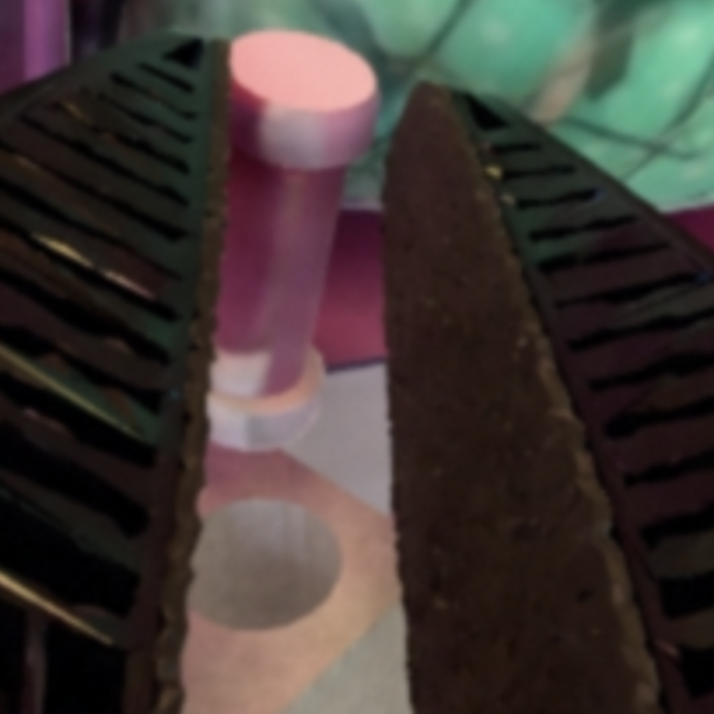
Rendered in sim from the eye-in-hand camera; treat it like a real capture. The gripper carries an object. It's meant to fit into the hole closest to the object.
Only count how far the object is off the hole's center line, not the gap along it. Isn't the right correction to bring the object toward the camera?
Yes

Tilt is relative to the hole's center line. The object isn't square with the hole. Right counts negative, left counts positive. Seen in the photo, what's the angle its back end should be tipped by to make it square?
12°

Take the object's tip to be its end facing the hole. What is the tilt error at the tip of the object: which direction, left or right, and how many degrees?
Left, 12°

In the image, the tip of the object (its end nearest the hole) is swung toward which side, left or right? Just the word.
left

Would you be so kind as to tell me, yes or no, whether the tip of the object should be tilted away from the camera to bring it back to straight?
No

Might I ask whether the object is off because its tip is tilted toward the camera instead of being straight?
No

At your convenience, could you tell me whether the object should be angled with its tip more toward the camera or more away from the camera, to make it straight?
Toward
